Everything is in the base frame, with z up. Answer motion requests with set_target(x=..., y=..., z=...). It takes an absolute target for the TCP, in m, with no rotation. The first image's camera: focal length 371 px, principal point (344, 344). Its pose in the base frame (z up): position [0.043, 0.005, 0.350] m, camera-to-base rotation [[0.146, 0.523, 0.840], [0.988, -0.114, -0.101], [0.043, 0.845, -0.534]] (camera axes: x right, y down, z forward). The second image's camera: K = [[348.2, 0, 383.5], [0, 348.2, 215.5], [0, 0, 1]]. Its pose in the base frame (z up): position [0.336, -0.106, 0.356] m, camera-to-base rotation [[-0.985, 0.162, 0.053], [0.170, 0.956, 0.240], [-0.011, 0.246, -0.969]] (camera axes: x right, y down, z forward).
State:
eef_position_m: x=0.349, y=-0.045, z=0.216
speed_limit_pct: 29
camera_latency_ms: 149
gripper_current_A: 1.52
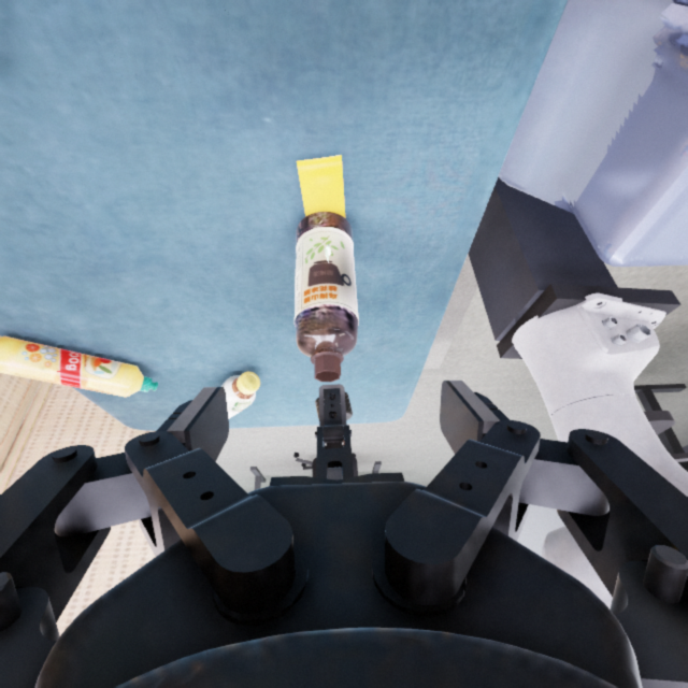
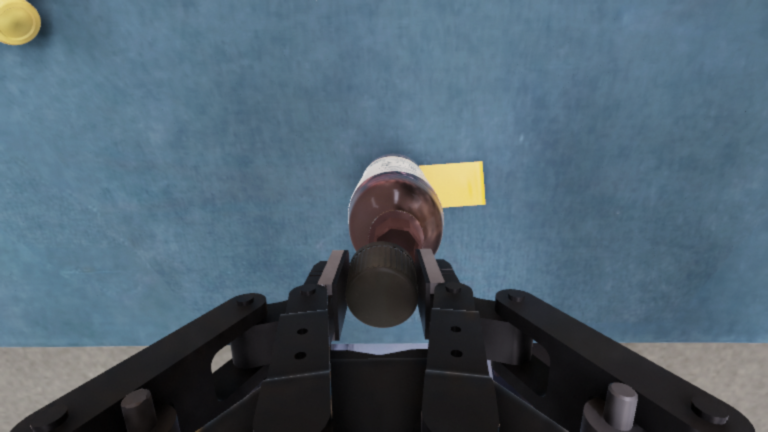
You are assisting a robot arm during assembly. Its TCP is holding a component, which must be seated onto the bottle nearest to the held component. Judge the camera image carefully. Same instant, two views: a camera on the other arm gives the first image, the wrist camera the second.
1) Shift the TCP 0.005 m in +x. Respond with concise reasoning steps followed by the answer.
Now at x=0.349, y=-0.045, z=0.216
Move by x=0.005, y=0.000, z=0.000
x: 0.349 + 0.005 = 0.354
y: -0.045 + 0.000 = -0.045
z: 0.216 + 0.000 = 0.216
Final answer: set_target(x=0.354, y=-0.045, z=0.216)
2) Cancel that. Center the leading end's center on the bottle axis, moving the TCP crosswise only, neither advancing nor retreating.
set_target(x=0.342, y=-0.047, z=0.216)
